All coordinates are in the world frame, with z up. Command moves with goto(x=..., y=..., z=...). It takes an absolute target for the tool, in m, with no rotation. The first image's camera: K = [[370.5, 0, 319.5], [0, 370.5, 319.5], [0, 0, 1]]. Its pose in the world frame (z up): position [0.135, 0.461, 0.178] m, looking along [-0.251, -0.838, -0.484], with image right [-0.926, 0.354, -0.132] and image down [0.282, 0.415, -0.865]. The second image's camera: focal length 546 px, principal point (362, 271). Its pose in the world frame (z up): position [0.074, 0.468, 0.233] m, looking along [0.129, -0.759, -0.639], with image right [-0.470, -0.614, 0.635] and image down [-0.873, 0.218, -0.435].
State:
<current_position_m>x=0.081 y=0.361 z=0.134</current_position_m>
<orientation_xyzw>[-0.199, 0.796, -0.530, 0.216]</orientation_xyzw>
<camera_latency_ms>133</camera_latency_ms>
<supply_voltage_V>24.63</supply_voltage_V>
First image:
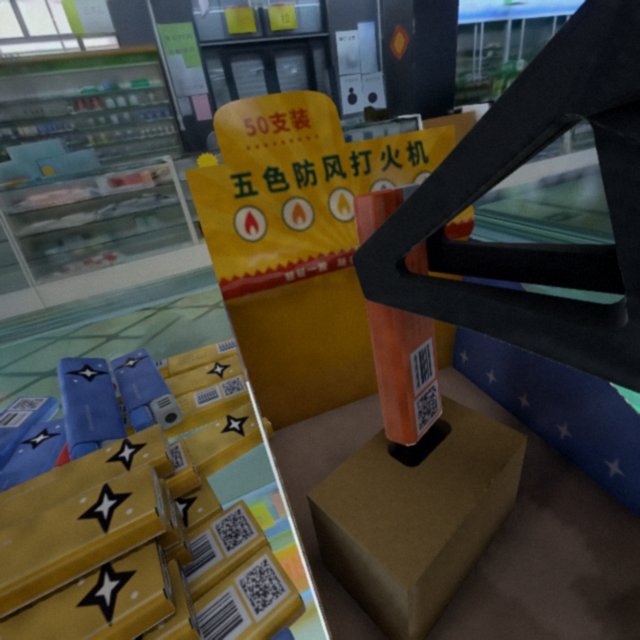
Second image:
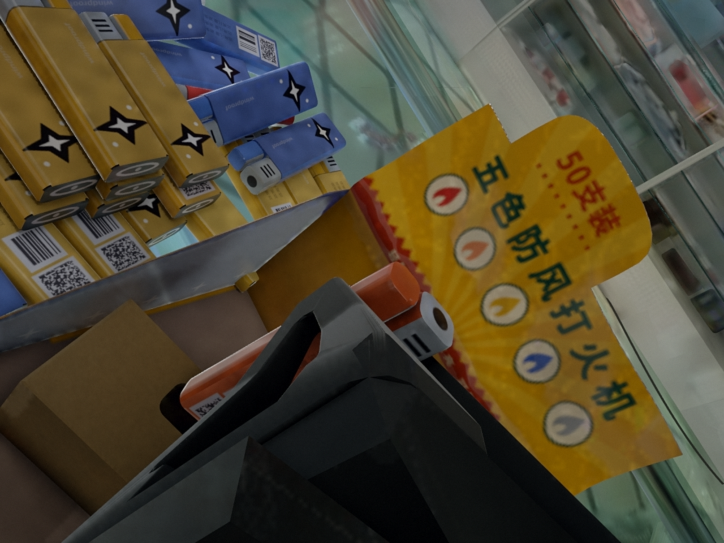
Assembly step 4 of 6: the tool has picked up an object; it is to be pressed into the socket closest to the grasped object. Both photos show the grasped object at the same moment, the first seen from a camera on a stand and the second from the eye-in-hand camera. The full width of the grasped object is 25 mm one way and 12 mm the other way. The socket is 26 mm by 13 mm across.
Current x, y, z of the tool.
x=0.081 y=0.361 z=0.134
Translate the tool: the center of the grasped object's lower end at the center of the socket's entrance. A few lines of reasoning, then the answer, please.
Now at x=0.081 y=0.361 z=0.134
Move by x=0.000 y=0.003 z=-0.004
x: 0.081 + 0.000 = 0.081
y: 0.361 + 0.003 = 0.364
z: 0.134 - 0.004 = 0.130
Answer: goto(x=0.081, y=0.364, z=0.130)
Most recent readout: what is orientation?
[-0.199, 0.796, -0.530, 0.216]
